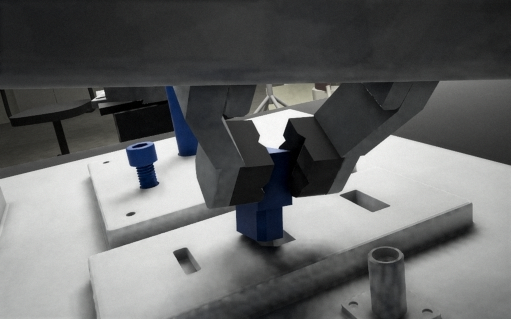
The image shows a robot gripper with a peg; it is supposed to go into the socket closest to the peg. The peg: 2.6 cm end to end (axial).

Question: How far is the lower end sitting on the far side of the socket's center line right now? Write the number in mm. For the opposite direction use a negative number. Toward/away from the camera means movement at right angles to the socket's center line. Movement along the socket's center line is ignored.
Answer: -3.2

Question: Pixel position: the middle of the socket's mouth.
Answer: [268, 233]

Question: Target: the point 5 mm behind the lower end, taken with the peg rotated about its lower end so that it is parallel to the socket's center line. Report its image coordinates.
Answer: [255, 219]

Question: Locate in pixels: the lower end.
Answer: [257, 233]

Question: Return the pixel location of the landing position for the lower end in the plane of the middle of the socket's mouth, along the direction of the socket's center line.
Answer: [258, 239]

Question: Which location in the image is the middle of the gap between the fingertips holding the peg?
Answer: [266, 187]

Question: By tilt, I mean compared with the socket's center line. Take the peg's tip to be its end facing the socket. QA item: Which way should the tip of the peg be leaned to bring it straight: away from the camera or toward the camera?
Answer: The tip should be leaned 9° away from the camera.

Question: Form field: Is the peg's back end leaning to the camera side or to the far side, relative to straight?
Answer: The back end leans 9° to the far side.

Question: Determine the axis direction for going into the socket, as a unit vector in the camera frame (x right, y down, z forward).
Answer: [0.15, 0.94, 0.30]

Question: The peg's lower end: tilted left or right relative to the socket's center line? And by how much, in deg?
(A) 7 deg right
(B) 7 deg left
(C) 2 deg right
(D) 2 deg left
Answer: B

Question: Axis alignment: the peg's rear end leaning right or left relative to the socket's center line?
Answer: Right

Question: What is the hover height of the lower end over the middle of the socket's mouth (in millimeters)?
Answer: 2.1

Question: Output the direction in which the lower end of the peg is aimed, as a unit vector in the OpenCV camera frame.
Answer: [0.03, 0.99, 0.14]
